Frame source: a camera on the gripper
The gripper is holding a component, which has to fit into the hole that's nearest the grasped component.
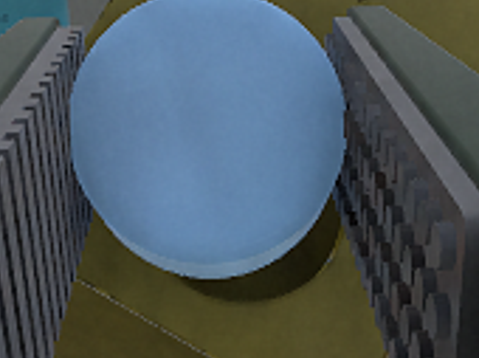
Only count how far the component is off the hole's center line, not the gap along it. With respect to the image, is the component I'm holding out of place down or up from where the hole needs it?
up
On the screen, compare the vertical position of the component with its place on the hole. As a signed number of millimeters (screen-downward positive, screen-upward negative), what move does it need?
+1.3 mm
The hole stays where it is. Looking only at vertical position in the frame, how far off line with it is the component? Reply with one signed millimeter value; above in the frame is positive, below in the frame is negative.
+1.3 mm
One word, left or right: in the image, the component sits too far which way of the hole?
left
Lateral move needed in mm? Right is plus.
4.8 mm
